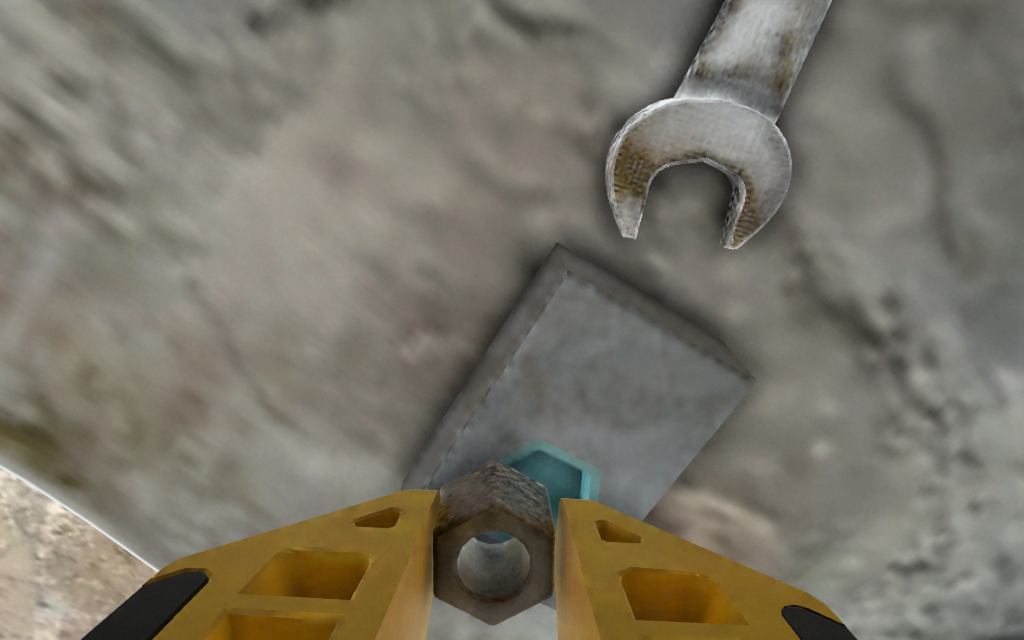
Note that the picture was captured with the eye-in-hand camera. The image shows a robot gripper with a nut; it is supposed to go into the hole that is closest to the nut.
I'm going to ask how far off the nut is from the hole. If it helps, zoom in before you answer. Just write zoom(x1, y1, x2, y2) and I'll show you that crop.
zoom(270, 270, 640, 640)
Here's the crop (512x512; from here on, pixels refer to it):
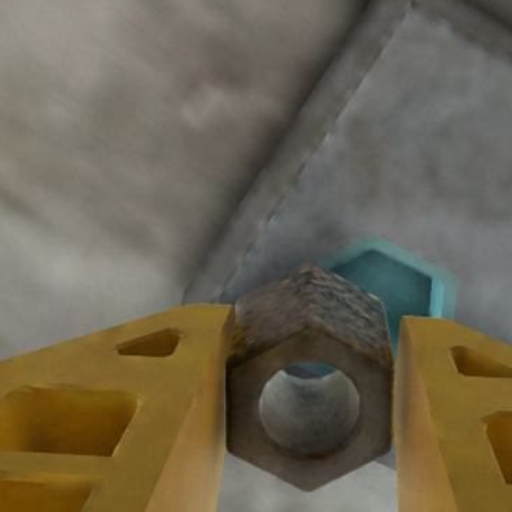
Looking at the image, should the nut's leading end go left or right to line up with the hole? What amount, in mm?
right, 7.3 mm
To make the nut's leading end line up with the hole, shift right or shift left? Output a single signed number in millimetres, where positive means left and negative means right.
-7.3
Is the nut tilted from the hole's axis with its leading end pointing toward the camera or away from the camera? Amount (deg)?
away, 10.1°
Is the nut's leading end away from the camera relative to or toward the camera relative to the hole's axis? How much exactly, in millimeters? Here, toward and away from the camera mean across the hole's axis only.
toward, 2.7 mm
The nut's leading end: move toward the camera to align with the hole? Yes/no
no
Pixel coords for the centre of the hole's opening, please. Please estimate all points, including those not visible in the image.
x=368, y=318
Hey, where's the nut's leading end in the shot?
x=309, y=340
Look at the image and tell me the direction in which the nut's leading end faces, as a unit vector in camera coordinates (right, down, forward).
[-0.03, -0.20, 0.98]
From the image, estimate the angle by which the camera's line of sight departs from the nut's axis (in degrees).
28.7°
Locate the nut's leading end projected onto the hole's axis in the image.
x=372, y=355
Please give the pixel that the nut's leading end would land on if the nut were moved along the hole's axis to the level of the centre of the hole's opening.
x=309, y=303
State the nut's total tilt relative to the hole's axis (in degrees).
10.1°
